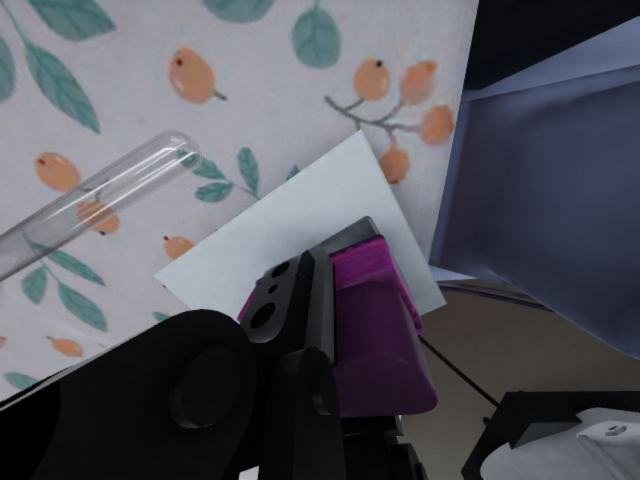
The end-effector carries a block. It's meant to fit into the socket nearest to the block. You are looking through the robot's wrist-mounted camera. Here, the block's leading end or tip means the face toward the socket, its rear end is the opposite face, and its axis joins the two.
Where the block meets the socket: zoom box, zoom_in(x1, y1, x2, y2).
zoom_in(180, 160, 430, 410)
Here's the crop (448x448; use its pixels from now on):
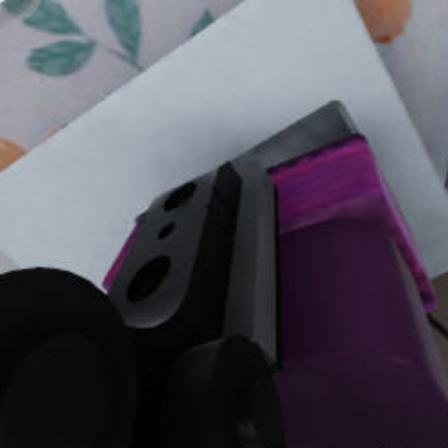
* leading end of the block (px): (265, 228)
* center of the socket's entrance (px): (262, 209)
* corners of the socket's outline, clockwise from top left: (131, 219), (339, 96), (397, 200), (203, 297)
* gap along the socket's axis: 9.3 mm
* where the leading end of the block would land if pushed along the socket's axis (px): (263, 208)
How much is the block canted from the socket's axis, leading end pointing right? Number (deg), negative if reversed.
8
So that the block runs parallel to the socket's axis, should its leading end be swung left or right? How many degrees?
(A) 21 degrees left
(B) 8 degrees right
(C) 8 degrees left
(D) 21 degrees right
C
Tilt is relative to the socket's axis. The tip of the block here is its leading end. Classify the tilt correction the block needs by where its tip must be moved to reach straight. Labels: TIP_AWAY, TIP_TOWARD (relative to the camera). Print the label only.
TIP_AWAY
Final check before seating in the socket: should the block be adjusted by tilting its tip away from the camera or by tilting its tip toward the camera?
It should be adjusted by tilting its tip 9° away from the camera.
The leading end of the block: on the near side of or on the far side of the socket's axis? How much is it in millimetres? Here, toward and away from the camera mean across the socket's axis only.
near side, 0.4 mm
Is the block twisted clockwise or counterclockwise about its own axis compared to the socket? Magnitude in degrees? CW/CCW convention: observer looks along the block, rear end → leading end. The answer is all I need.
clockwise, 2 degrees
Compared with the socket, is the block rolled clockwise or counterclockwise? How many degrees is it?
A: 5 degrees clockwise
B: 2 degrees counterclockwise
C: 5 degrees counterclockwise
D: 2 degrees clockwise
D
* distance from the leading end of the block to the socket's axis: 0.5 mm
